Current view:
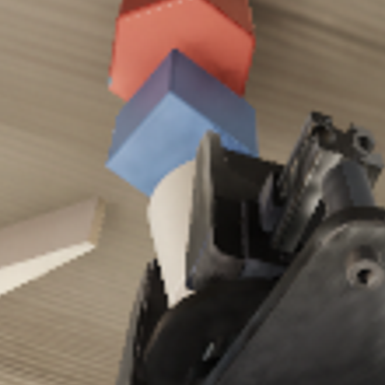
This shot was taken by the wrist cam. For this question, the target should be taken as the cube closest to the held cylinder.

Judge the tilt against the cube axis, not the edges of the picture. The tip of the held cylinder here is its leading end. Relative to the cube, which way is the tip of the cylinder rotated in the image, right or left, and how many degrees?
Left, 13 degrees
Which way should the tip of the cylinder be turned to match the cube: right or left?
Right
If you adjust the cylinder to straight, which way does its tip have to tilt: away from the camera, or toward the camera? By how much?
Away from the camera, 5 degrees
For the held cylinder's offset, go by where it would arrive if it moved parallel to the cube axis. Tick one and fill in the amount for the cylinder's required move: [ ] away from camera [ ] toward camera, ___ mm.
Away from camera, 3.7 mm
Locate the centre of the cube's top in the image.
(182, 164)
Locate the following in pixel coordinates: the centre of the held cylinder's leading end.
(212, 207)
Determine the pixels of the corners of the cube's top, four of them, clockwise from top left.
(170, 91), (265, 161), (194, 230), (101, 166)
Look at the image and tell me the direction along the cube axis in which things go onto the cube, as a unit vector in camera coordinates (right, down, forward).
[0.03, -0.41, 0.91]
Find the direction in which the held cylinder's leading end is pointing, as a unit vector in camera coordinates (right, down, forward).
[-0.19, -0.48, 0.86]
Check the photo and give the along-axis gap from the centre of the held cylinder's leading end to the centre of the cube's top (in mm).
24.4 mm
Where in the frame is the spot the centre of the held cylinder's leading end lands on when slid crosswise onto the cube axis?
(179, 220)
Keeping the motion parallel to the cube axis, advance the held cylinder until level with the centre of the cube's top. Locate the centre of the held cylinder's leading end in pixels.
(212, 152)
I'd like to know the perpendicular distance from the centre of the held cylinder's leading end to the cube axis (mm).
8.2 mm
